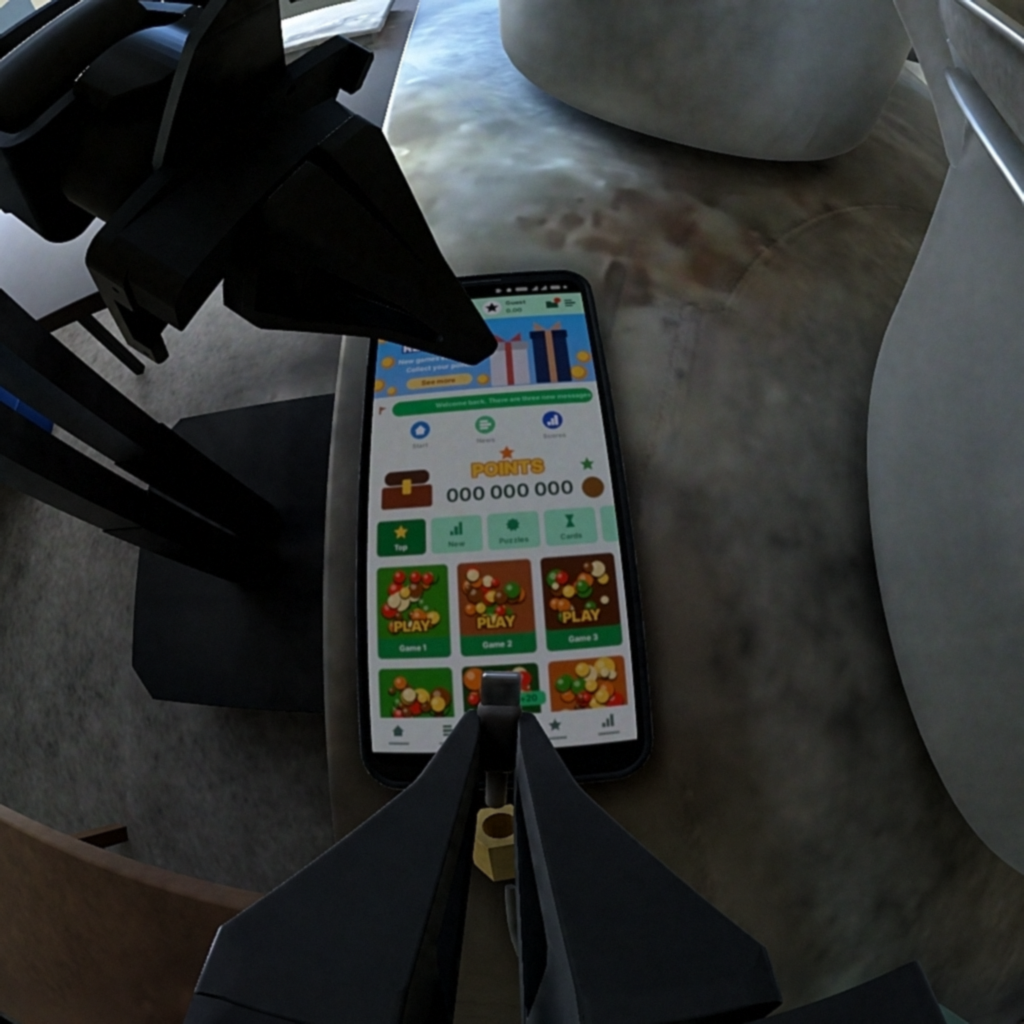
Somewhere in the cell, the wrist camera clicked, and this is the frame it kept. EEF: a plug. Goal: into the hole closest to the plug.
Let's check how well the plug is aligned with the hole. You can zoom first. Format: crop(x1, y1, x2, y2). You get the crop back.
crop(390, 690, 590, 890)
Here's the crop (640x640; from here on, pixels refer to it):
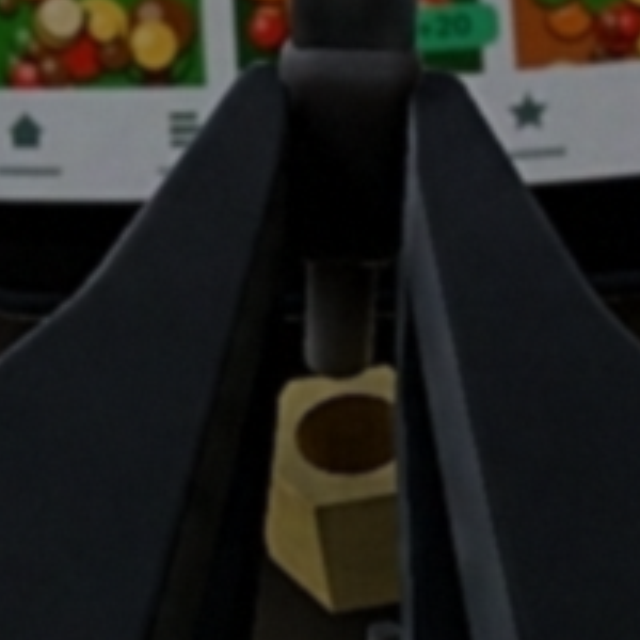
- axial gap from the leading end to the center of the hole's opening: 5.8 mm
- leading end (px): (338, 357)
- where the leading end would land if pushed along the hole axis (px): (345, 407)
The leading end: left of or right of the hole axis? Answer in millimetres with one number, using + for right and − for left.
-0.2
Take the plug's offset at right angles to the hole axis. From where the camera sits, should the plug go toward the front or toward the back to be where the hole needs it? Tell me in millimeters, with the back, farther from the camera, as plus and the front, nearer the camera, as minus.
-2.8 mm
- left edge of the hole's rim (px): (294, 440)
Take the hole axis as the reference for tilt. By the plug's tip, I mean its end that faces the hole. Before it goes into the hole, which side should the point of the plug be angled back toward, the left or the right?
It should be angled back toward the right.
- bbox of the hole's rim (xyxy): [294, 393, 409, 475]
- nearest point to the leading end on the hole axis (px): (344, 383)
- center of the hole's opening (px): (352, 433)
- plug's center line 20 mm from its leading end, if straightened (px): (310, 155)
